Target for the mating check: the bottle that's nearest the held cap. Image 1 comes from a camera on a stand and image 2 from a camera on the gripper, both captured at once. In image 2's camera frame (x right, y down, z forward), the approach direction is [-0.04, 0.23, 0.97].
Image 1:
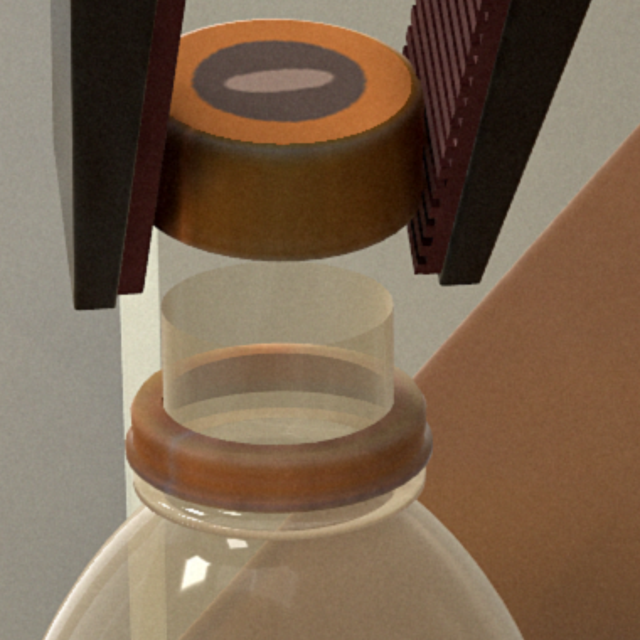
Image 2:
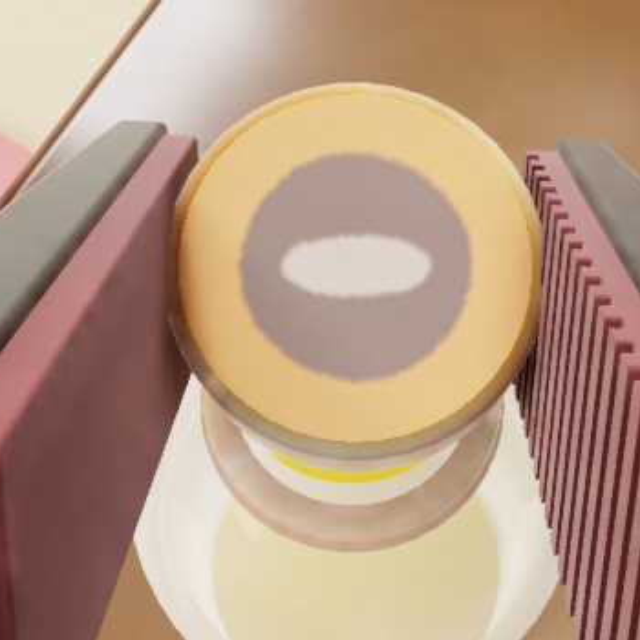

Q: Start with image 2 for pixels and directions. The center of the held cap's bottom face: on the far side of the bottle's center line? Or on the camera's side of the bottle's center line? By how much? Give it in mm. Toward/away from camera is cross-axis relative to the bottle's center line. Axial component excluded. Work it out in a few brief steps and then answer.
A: Image 2: bottom at [356, 298], bottle at [353, 388]
Image 1: bottom at [277, 189], bottle at [278, 397]
Let g be the gap along the axis, d the offset away from image 2's camera, and s the offset to the right in image 2
s ≈ 0.5 mm
In image 2 it looks 8.4 mm out along the axis: 0.27 g + 0.96 d - 0.01 s = 8.4
In image 1 it looks 23.1 mm out along the axis: 0.92 g + 0.39 d + 0.08 s = 23.1
Solving: g = 24.2 mm, d = 1.9 mm
Final answer: far side, 1.9 mm
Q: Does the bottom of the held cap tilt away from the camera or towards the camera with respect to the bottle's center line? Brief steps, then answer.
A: If it were straight, the held cap would be seen about 20° from end-on
It's seen about 11° from end-on
Its back end leans 20 - 11 = 9° towards the camera, so its bottom points away from the camera
Final answer: away
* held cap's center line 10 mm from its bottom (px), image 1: [278, 110]
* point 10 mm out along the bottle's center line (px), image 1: [277, 315]
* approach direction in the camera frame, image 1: [0.00, 0.92, 0.39]
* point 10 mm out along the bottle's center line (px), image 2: [352, 362]
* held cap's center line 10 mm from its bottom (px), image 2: [356, 275]
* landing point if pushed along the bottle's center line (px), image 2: [356, 372]
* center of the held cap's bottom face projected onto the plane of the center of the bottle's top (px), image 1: [279, 390]
